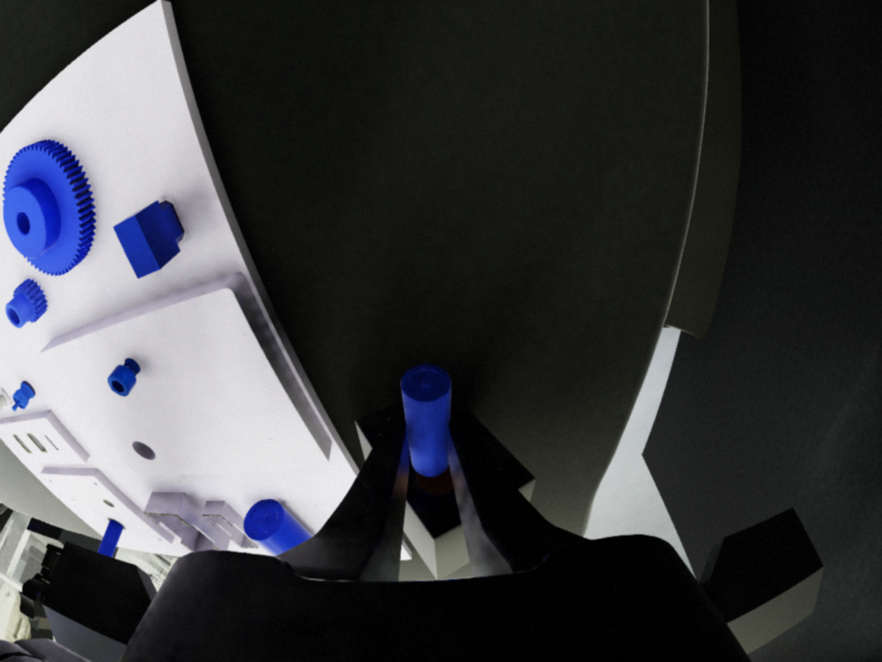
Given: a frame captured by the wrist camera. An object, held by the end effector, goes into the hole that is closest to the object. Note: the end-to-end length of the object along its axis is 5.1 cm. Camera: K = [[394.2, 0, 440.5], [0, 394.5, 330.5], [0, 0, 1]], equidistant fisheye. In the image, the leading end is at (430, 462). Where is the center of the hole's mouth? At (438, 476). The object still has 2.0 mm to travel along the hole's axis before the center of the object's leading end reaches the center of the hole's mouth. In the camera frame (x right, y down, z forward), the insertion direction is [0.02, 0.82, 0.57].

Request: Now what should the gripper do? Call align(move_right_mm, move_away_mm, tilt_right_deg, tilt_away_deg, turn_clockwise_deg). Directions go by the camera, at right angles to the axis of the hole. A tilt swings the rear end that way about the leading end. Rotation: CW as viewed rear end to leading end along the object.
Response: align(2.7, -5.8, -1, 9, 0)
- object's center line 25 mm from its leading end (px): (428, 428)
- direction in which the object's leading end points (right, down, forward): [0.00, 0.72, 0.69]
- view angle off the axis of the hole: 34°
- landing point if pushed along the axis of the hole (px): (430, 465)
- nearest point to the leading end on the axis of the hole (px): (437, 473)
